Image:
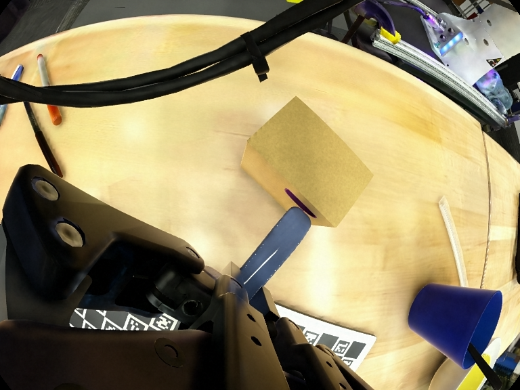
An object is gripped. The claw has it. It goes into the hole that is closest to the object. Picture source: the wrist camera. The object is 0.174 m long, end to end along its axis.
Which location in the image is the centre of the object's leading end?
(304, 212)

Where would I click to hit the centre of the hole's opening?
(299, 203)

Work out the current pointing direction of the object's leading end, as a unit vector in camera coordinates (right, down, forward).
[0.63, -0.70, 0.33]

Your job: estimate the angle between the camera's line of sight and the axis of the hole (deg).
75.2°

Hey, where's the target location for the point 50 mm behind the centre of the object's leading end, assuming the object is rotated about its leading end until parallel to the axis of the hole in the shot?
(248, 274)

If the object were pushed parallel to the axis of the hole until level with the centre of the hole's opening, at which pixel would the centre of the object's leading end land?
(306, 209)

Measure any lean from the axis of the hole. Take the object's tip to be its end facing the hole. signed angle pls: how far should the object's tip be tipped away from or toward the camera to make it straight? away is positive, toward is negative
-9.4°

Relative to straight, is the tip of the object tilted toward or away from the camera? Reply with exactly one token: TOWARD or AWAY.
AWAY

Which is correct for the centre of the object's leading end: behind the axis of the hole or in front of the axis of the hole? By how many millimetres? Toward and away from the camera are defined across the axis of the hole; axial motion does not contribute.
Can't tell exactly from this view: probably between 6 mm in front and 5 mm behind. A closer look or another angle would help.

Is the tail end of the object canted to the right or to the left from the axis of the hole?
right

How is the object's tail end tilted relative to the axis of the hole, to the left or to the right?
right

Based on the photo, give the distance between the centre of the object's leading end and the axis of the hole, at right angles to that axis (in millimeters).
5 mm
